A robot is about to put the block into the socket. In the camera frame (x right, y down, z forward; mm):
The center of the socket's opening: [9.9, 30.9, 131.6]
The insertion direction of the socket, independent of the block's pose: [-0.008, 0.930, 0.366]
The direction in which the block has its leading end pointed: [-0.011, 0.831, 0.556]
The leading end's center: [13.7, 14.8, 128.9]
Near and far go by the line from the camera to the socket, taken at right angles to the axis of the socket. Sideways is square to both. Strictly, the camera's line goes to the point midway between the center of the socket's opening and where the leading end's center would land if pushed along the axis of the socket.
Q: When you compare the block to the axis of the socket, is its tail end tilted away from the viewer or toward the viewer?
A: Toward
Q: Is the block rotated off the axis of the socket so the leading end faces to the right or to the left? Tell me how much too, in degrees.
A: Left, 1°
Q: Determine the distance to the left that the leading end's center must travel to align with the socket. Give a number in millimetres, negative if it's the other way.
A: 3.2
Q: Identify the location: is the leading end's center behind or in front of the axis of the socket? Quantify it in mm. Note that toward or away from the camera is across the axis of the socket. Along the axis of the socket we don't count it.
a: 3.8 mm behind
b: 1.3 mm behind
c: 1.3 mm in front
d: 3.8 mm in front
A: a
